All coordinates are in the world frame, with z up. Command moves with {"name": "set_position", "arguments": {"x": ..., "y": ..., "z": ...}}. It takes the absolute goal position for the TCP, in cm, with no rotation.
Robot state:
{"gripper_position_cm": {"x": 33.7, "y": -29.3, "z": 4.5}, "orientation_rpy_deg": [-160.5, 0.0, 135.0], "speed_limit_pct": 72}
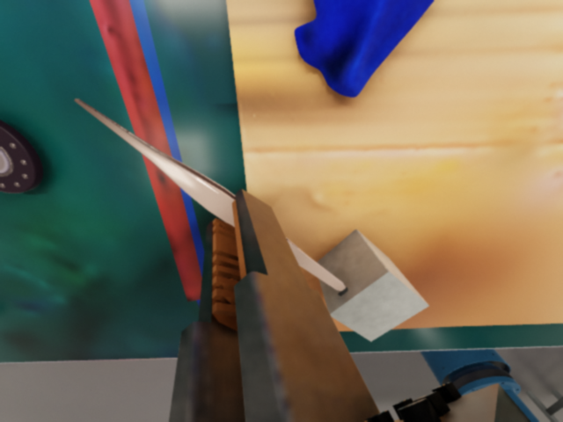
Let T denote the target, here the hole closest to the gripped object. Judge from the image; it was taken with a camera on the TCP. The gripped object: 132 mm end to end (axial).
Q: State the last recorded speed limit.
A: 72%
